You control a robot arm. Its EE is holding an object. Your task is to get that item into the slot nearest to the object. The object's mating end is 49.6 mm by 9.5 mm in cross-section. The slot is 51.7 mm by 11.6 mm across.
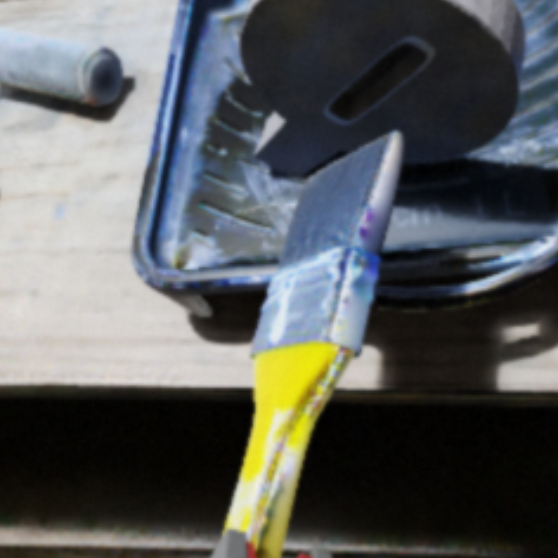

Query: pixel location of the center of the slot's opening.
[373, 85]
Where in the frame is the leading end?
[352, 157]
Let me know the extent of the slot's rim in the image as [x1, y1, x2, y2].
[328, 42, 427, 120]
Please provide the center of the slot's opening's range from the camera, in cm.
21.3 cm
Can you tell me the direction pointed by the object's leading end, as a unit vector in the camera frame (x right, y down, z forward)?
[0.21, -0.85, 0.49]
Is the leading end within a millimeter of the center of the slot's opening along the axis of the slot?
No
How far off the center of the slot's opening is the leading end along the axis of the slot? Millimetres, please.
24 mm
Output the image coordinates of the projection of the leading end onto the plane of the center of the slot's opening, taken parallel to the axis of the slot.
[368, 100]
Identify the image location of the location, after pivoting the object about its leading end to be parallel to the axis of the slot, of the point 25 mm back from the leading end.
[333, 224]
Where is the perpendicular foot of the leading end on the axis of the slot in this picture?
[357, 144]
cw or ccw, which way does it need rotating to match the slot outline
ccw
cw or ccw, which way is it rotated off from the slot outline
cw
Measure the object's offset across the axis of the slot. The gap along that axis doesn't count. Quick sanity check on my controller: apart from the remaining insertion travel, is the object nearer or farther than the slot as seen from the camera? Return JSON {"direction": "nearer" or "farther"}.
{"direction": "farther"}
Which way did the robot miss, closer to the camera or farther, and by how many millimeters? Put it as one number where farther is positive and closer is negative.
+9 mm
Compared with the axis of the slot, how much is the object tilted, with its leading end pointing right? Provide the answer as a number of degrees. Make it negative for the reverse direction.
-1
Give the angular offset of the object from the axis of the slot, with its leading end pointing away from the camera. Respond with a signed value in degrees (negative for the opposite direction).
+1
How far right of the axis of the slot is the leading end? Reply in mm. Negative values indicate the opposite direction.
0
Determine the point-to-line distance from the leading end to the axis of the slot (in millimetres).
9
